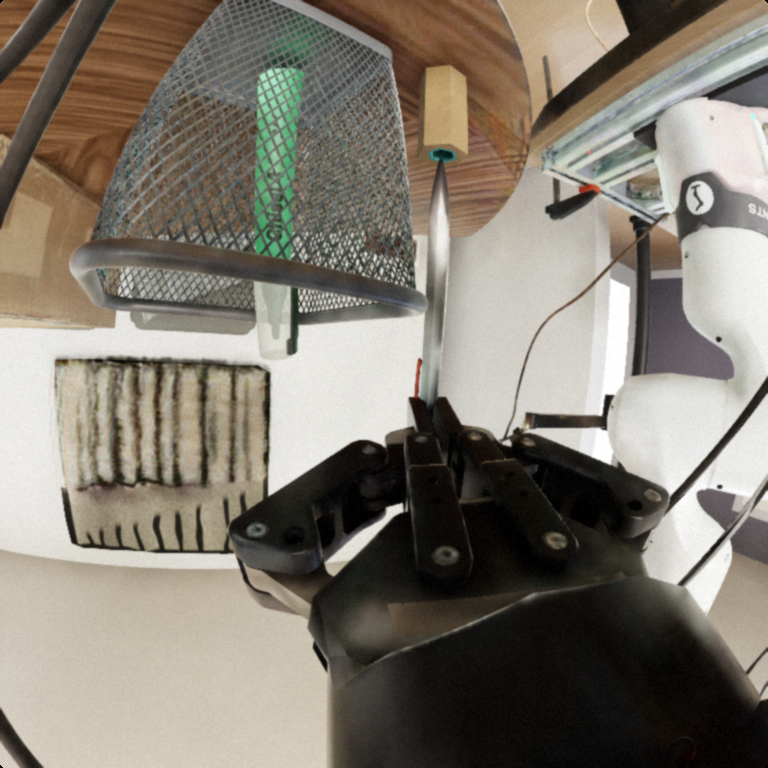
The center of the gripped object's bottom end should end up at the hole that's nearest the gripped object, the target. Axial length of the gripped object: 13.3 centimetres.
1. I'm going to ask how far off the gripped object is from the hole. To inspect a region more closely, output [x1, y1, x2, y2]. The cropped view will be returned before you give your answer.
[390, 120, 500, 230]
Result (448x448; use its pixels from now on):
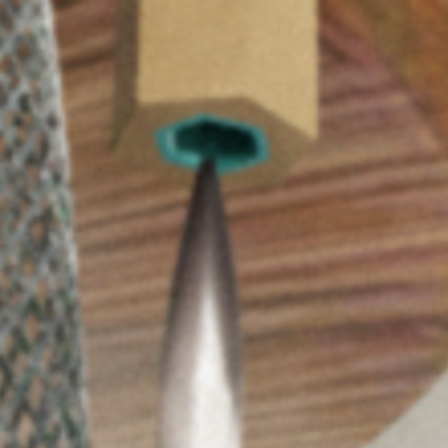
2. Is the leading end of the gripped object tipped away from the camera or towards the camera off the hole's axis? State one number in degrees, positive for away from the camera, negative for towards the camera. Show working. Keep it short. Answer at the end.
If it were straight, the gripped object would be seen about 59° from end-on
It's seen about 79° from end-on
Its tail end leans 79 - 59 = 20° away from the camera, so its leading end points towards the camera
So: -20
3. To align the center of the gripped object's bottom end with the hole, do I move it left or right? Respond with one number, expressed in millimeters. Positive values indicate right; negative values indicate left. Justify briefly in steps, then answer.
Leading end at [208, 160], hole at [212, 145]
Gap along the axis ≈ 1.7 mm
Pushed straight in, it lands at [208, 145]
Its miss has a component of 4.3 px left
Scale that way ≈ 10.44 px/mm
Offset = 4.3 / 10.44 = 0.4 mm
So: 0.4
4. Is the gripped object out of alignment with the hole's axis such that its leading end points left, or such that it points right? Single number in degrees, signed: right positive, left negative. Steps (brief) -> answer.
Leading end at [208, 160]
20 mm back along its center line: [202, 357]
If it were straight, that would be at [203, 341]
The difference has a component of 0.2 px left
At about 10.64 px/mm, that's 0.2 / 10.64 = 0.0 mm
Its tail end leans asin(0.0 / 20) = 0° that way
So: 0
